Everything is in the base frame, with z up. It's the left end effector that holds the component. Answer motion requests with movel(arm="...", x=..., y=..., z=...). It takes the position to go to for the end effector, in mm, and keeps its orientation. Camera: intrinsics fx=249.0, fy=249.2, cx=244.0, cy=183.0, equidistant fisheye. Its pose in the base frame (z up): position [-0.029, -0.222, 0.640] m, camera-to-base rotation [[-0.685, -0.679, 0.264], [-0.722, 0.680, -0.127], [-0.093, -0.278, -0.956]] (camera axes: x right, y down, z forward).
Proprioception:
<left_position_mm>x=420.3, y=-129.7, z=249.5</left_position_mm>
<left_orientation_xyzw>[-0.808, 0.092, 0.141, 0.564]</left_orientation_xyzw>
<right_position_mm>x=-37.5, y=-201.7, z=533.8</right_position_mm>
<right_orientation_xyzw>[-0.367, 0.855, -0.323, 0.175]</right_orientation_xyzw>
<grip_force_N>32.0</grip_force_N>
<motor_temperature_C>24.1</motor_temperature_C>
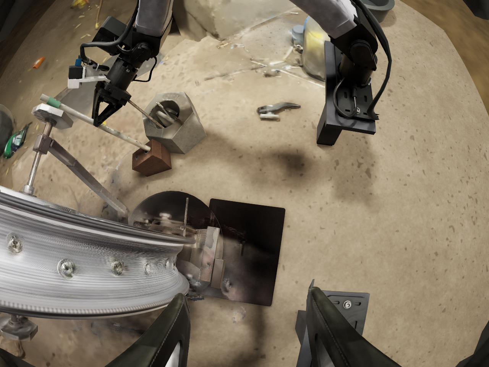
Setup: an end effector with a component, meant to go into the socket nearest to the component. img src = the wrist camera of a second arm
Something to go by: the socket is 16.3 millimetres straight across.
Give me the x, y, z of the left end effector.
x=420.3, y=-129.7, z=249.5
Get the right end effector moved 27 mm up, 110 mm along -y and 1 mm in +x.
movel(arm="right", x=-36.5, y=-311.7, z=560.8)
